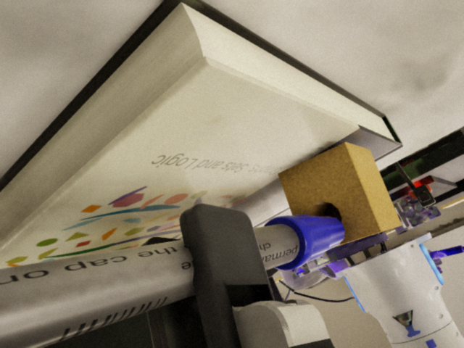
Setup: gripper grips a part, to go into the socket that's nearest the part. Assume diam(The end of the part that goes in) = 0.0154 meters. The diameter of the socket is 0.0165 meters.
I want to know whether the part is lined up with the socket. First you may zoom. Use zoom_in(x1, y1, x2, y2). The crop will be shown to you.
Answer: zoom_in(250, 170, 380, 300)
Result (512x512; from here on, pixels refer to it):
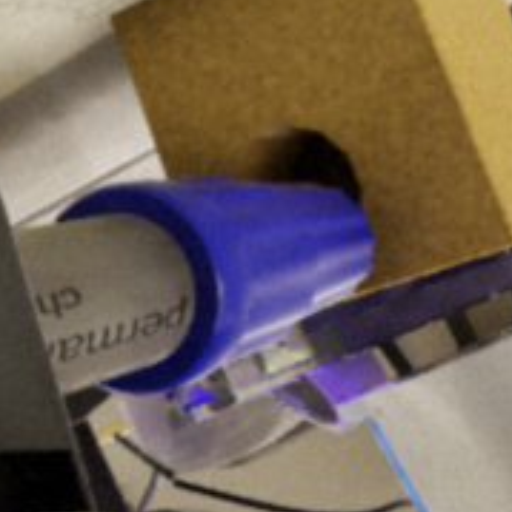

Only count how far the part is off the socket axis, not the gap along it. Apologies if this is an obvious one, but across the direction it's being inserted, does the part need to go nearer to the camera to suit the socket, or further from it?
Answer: further

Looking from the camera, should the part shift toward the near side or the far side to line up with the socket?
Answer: Far side
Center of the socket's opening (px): (292, 196)
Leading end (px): (322, 240)
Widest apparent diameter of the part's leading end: 116 px
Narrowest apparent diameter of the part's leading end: 105 px
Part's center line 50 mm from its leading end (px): (124, 289)

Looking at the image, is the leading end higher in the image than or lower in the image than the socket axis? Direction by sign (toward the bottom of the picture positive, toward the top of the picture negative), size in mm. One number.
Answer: 5.8

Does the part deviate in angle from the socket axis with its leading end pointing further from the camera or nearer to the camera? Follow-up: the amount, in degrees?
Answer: 0 degrees

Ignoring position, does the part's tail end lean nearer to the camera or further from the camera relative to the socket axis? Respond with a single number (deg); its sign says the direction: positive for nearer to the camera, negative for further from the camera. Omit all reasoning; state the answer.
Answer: 0
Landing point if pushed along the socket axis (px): (325, 240)
